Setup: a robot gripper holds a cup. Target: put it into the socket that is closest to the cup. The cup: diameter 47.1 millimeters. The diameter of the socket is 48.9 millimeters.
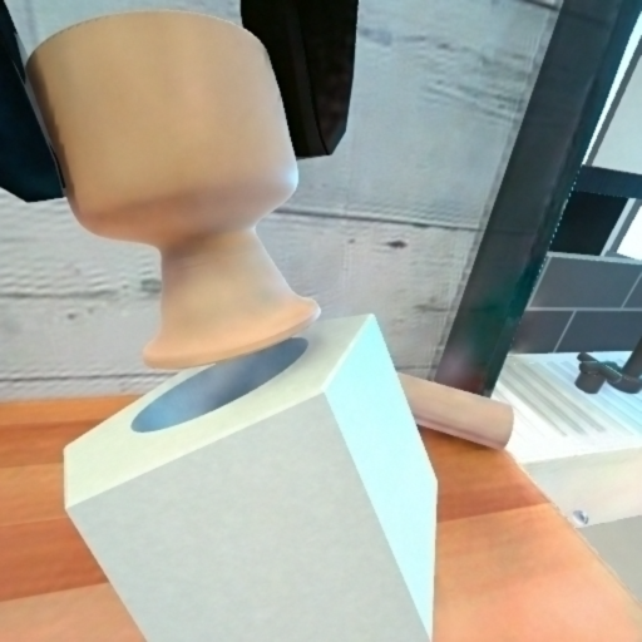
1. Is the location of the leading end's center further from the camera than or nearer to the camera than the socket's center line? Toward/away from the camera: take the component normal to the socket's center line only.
Nearer
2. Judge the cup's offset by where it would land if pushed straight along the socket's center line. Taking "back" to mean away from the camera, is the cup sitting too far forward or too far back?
too far forward
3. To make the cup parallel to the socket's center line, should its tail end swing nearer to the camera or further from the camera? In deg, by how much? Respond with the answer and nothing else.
Further, 6°
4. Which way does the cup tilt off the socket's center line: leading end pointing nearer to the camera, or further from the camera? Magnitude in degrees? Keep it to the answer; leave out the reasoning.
Further, 6°
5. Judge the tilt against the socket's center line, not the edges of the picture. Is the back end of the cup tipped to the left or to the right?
right
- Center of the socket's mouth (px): (224, 376)
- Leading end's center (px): (236, 332)
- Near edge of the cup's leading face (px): (250, 354)
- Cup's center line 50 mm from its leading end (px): (169, 111)
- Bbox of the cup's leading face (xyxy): [144, 306, 320, 371]
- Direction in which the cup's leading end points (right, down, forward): [0.22, 0.94, 0.25]
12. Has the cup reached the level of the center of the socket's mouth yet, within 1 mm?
No
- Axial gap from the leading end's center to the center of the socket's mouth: 10.6 mm
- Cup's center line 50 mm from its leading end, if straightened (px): (141, 127)
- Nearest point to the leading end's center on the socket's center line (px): (207, 341)
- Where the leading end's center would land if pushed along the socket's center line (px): (254, 371)
